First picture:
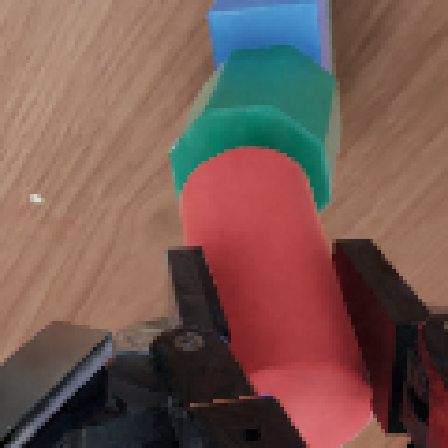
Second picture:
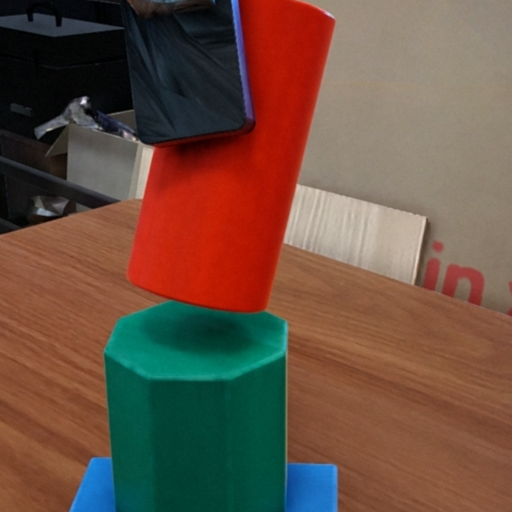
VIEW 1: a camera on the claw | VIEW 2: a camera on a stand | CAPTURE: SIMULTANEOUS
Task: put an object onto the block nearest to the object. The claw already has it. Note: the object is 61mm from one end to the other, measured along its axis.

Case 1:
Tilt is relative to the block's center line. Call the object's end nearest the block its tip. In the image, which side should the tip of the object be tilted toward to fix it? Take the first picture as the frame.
Right
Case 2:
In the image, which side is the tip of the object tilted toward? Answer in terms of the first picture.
Left
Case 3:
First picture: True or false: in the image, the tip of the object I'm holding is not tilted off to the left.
False
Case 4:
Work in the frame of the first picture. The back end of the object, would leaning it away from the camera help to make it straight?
No
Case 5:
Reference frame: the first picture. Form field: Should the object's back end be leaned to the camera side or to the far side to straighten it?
The back end should be leaned 7.3° to the camera side.
